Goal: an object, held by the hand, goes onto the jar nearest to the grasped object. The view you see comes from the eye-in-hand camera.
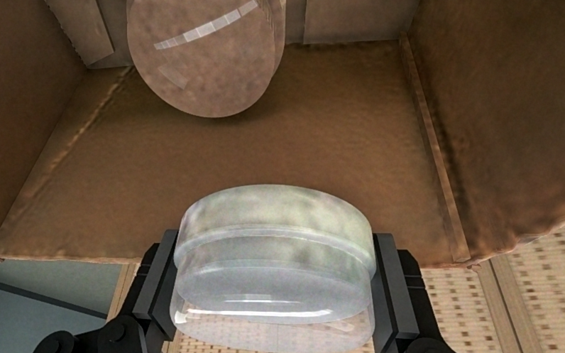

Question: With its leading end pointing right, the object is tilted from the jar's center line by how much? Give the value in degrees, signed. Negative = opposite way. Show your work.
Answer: Leading end at [272, 240]
30 mm back along its center line: [268, 319]
If it were straight, that would be at [270, 319]
The difference has a component of 1.5 px left
At about 2.93 px/mm, that's 1.5 / 2.93 = 0.5 mm
Its tail end leans asin(0.5 / 30) = 1° that way, so its leading end points right
Answer: 1

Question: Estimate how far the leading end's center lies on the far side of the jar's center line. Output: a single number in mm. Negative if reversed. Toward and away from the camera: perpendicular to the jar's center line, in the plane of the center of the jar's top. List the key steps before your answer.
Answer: Leading end at [272, 240], jar at [202, 59]
Gap along the axis ≈ 69.0 mm
Pushed straight on, it lands at [276, 116]
Its miss has a component of 46.1 px away from the camera
Scale that way ≈ 1.92 px/mm
Offset = 46.1 / 1.92 = 24.0 mm
Answer: 24.0

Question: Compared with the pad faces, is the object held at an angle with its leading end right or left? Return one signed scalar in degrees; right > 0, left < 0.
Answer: -1

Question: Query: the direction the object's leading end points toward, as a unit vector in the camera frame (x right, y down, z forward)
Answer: [0.09, -0.87, 0.49]

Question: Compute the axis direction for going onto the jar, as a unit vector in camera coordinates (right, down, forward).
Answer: [0.08, -0.87, 0.48]

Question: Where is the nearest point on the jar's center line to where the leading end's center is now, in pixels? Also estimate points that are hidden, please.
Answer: [170, 192]
